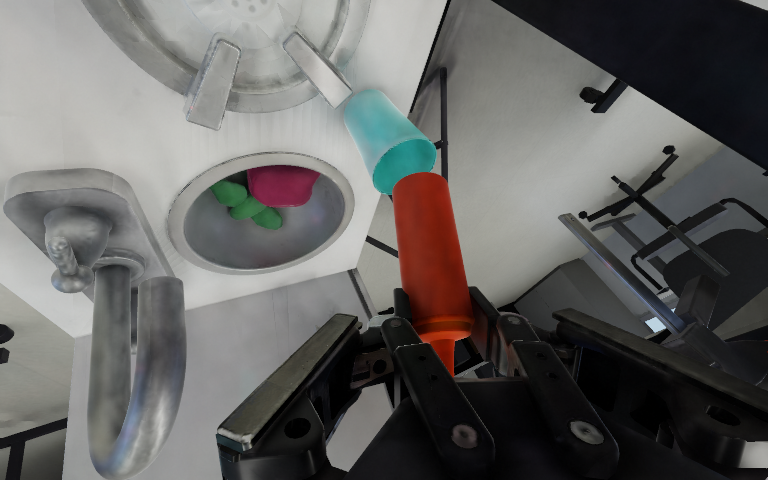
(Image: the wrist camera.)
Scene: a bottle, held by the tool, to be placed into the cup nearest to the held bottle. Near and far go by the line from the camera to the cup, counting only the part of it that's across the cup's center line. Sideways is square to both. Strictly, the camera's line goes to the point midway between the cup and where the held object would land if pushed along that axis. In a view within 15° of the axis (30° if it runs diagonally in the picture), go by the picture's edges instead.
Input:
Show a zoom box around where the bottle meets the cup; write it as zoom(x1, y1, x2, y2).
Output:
zoom(290, 20, 640, 370)
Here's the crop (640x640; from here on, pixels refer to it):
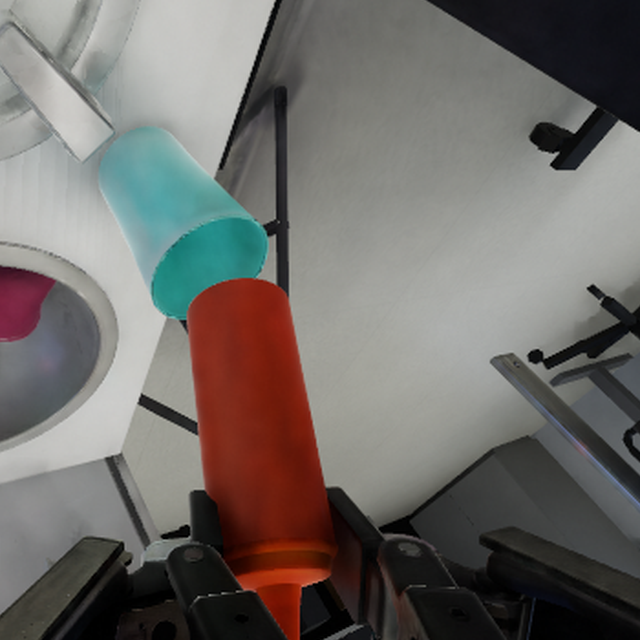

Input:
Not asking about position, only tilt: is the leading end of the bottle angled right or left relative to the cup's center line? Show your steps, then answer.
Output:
Leading end at (237, 310)
50 mm back along its center line: (256, 440)
If it were straight, that would be at (315, 422)
The difference has a component of 58.2 px left
At about 3.31 px/mm, that's 58.2 / 3.31 = 17.6 mm
Its back end leans asin(17.6 / 50) = 21° that way, so its leading end points right
Answer: Right
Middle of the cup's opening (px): (211, 272)
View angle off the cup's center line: 51°
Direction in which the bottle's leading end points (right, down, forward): [-0.06, -0.87, 0.48]
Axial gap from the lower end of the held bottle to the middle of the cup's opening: 21.1 mm
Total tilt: 22°
